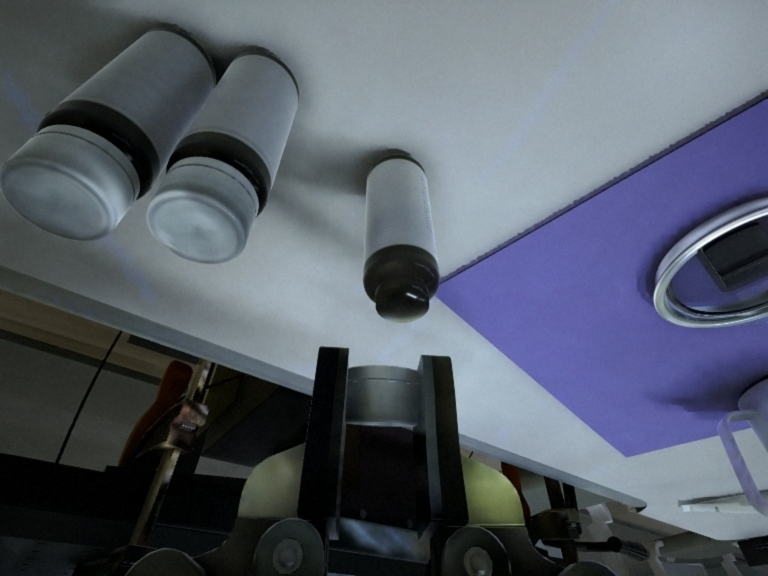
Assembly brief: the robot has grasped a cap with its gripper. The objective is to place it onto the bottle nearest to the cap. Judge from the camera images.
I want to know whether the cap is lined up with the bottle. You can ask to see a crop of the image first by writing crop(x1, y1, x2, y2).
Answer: crop(280, 220, 510, 450)
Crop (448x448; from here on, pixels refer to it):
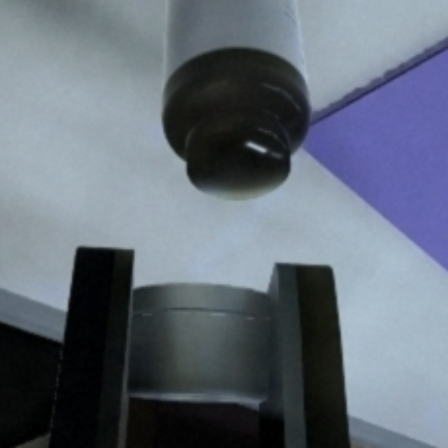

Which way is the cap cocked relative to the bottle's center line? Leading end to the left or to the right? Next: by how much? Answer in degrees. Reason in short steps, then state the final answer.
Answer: Leading end at (201, 297)
10 mm back along its center line: (198, 371)
If it were straight, that would be at (202, 364)
The difference has a component of 4.4 px to the left
At about 7.47 px/mm, that's 4.4 / 7.47 = 0.6 mm
Its rear end leans asin(0.6 / 10) = 3° that way, so its leading end points to the right
So: right, 3°

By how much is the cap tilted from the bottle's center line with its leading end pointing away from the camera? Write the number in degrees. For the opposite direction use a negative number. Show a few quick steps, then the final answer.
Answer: If it were straight, the cap would be seen about 59° from end-on
It's seen about 80° from end-on
Its rear end leans 80 - 59 = 21° further from the camera, so its leading end points nearer to the camera
So: -21

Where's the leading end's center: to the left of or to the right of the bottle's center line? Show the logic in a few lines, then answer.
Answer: Leading end at (201, 297), bottle at (238, 168)
Gap along the axis ≈ 19.4 mm
Pushed straight on, it lands at (201, 188)
Its miss has a component of 38.0 px to the left
Scale that way ≈ 6.46 px/mm
Offset = 38.0 / 6.46 = 5.9 mm
So: left

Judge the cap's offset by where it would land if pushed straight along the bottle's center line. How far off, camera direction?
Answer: 4.8 mm too far from the camera.

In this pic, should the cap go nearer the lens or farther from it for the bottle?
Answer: Nearer
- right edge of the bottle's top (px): (291, 167)
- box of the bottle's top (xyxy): [185, 132, 291, 200]
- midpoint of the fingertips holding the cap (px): (202, 295)
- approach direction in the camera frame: [-0.01, -0.74, 0.67]
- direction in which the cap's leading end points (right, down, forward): [0.04, -0.93, 0.37]
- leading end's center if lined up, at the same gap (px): (243, 278)
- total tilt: 21°
